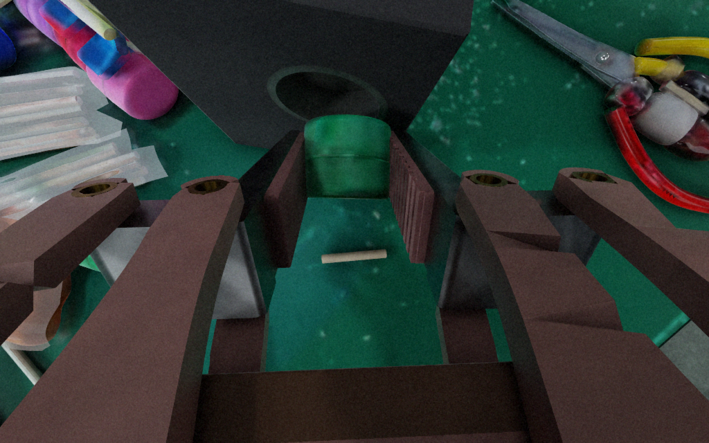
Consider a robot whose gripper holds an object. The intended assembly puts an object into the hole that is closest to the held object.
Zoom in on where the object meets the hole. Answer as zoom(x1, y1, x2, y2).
zoom(230, 30, 470, 270)
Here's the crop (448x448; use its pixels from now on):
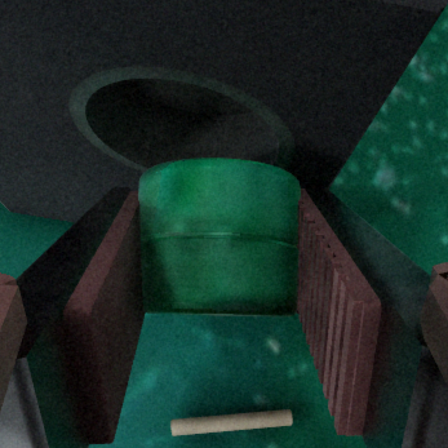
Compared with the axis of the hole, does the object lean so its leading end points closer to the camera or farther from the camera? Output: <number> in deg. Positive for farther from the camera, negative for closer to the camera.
-8
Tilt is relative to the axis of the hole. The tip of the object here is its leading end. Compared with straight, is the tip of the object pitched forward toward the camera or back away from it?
The tip is pitched forward toward the camera.
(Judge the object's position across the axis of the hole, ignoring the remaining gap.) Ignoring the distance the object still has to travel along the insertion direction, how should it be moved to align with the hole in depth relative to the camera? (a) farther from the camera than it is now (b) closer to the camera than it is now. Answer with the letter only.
b
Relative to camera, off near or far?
Far
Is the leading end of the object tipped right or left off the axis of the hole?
left
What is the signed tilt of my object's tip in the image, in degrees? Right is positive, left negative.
-8°
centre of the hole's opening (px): [183, 138]
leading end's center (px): [220, 180]
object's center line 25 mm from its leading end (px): [217, 307]
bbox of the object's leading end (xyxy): [139, 155, 299, 198]
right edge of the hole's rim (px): [277, 158]
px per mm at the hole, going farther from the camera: 2.5
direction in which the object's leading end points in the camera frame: [0.02, -1.00, -0.07]
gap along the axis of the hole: 6.3 mm
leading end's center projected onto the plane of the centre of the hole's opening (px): [224, 150]
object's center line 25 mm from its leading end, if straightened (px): [200, 304]
